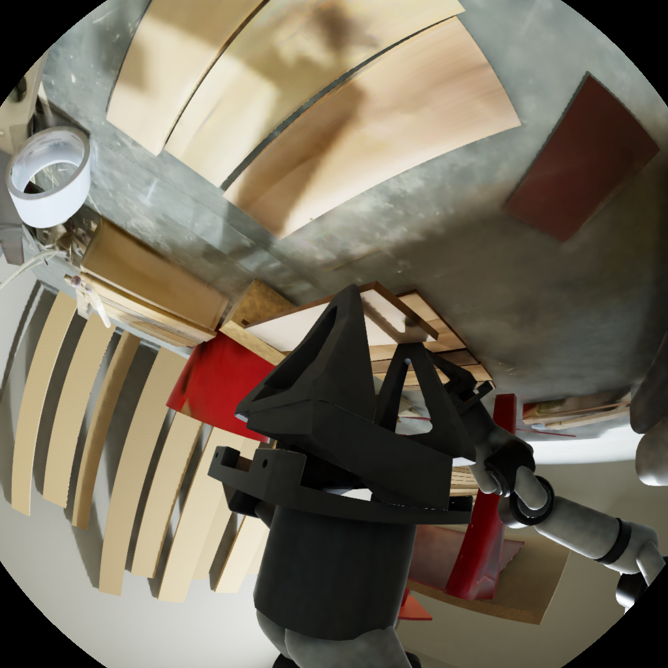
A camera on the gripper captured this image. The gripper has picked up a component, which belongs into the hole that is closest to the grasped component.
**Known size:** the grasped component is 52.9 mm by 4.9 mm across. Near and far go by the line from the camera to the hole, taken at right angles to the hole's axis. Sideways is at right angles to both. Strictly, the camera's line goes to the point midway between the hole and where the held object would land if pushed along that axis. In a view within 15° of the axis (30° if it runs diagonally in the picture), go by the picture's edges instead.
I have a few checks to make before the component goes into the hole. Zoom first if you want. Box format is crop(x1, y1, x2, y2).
crop(250, 280, 370, 400)
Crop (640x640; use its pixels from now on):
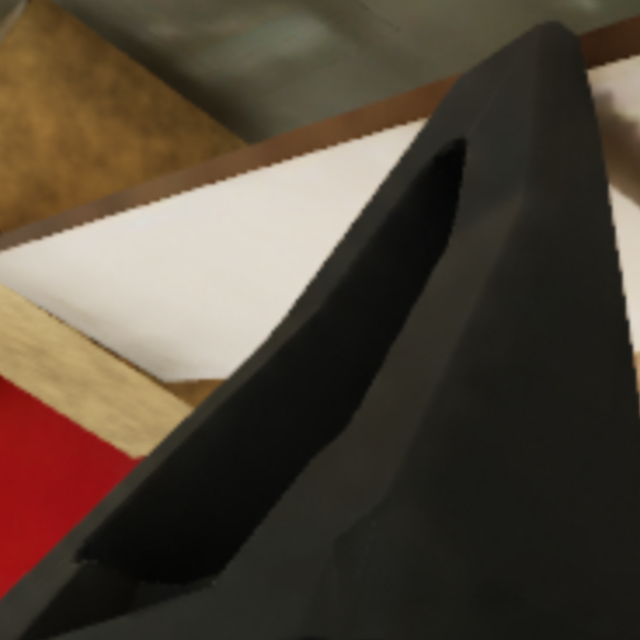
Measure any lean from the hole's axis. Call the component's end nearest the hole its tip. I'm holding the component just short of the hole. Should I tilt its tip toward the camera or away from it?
Toward the camera.
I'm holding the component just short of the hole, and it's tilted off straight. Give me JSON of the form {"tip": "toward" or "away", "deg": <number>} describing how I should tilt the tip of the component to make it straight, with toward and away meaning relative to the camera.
{"tip": "toward", "deg": 7}
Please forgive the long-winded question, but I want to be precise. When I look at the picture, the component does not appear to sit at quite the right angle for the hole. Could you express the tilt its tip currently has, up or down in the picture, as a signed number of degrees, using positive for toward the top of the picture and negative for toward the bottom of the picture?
+4°
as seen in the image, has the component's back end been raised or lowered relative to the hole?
it's been lowered.
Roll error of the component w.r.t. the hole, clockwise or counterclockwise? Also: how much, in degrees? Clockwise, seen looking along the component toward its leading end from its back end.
2° counterclockwise
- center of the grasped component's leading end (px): [72, 314]
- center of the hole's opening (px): [58, 284]
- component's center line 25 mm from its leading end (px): [109, 307]
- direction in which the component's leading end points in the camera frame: [-0.54, 0.07, 0.84]
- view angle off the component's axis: 18°
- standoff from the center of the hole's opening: 0.5 mm
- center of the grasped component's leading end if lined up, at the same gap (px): [59, 284]
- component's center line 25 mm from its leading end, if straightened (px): [119, 293]
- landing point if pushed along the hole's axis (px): [71, 314]
